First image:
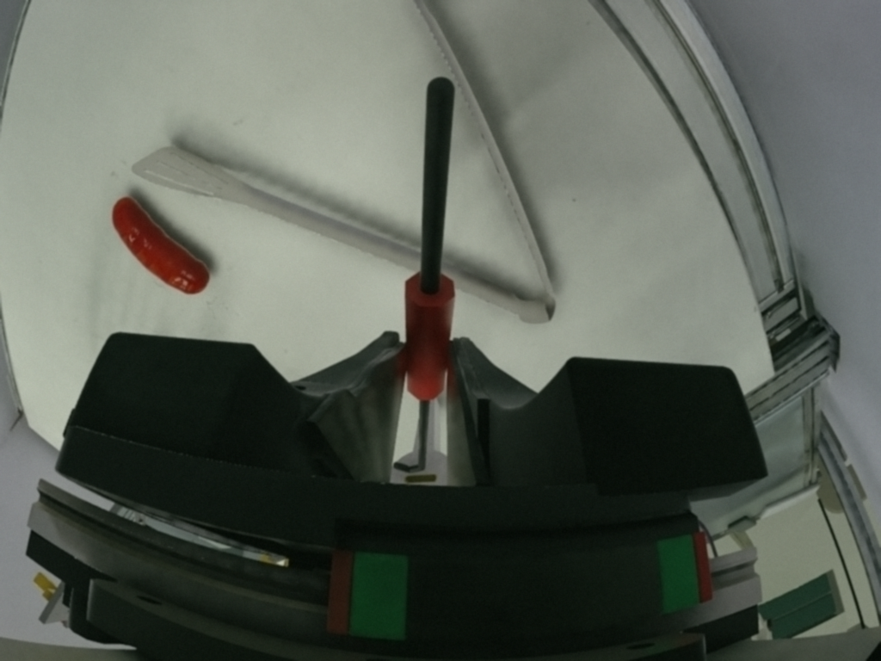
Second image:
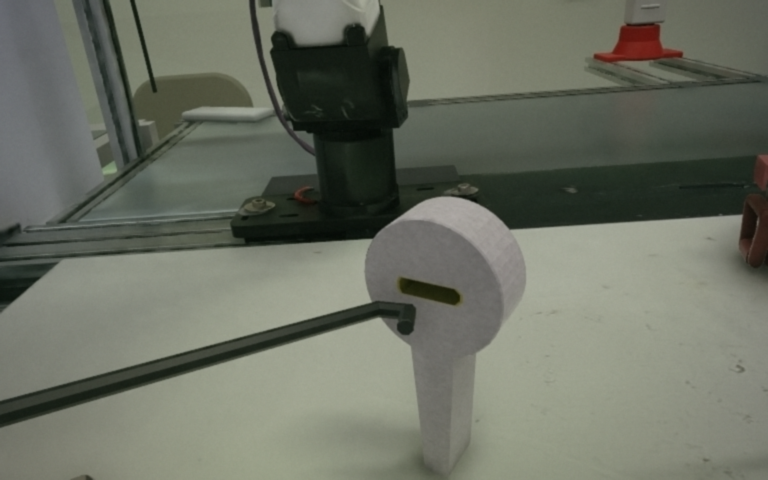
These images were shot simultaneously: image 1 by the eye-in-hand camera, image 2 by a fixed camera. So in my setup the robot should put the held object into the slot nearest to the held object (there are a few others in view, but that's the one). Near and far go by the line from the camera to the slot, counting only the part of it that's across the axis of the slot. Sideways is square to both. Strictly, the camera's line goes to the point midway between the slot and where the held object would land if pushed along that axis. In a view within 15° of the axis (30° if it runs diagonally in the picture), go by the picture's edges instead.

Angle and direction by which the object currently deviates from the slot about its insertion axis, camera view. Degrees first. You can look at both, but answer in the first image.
5° counterclockwise
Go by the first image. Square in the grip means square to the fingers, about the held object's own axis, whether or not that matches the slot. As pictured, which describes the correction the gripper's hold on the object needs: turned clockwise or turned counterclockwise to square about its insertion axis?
It needs to be turned clockwise.
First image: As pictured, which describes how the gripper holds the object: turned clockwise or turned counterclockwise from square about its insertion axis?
It's held turned counterclockwise from square.
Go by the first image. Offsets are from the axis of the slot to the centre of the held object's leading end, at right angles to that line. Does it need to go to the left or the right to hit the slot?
right
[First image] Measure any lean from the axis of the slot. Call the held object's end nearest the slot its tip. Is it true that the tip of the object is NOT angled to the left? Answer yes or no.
no
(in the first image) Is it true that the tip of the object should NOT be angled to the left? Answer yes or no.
yes
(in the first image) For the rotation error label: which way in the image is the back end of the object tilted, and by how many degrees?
Right, 8°
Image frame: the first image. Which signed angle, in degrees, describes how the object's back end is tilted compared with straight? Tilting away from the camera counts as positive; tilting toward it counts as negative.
-18°
